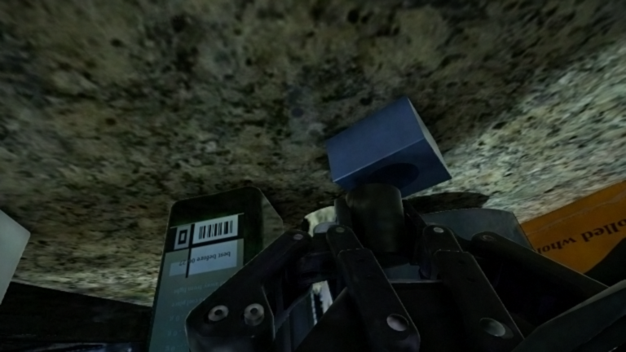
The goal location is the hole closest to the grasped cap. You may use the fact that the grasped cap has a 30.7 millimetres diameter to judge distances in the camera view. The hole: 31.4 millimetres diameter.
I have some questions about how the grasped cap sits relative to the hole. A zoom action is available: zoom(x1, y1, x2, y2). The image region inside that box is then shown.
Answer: zoom(290, 110, 470, 290)
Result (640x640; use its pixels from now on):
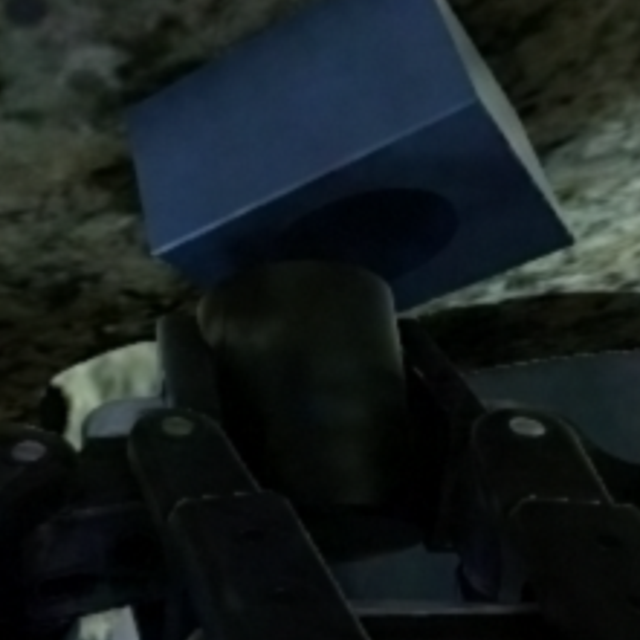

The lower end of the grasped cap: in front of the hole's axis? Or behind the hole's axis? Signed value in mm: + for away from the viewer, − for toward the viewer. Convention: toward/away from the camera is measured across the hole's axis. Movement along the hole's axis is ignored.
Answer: 0

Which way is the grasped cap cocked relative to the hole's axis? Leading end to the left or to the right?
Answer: Right

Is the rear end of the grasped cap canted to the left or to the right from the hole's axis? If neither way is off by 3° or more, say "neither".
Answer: Left

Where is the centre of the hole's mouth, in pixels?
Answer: (361, 244)

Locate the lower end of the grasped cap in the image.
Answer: (293, 307)

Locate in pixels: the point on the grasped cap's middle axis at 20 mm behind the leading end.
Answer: (305, 424)

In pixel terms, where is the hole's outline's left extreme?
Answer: (267, 270)

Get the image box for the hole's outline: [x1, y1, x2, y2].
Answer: [266, 188, 459, 293]

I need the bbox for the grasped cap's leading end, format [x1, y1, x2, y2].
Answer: [197, 259, 391, 346]

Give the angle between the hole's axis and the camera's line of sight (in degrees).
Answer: 61

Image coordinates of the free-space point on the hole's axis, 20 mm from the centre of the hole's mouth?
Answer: (396, 355)

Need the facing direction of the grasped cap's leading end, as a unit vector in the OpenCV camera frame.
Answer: [0.02, -0.86, 0.52]

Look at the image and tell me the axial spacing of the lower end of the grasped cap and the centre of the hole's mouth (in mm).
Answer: 8

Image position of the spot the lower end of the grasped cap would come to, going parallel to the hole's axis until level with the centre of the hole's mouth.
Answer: (282, 266)

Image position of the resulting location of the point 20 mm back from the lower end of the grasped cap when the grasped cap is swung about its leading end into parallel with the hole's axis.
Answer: (324, 422)
